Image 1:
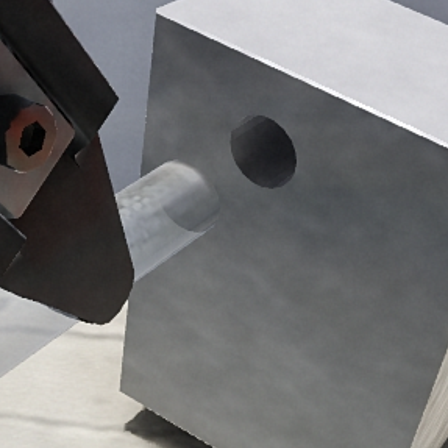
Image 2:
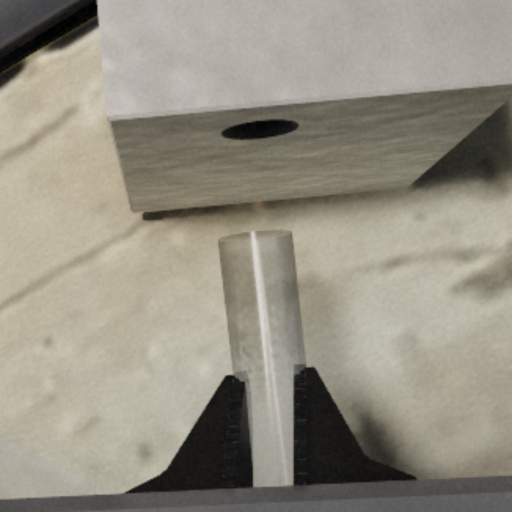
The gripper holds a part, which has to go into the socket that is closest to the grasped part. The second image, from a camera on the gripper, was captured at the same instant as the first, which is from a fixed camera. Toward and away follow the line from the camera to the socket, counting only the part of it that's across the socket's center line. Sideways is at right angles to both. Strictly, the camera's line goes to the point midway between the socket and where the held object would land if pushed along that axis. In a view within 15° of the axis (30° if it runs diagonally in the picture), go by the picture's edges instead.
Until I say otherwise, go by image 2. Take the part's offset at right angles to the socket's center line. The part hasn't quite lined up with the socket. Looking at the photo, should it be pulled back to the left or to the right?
It should be pulled back to the right.
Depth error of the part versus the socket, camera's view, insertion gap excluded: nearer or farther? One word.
farther
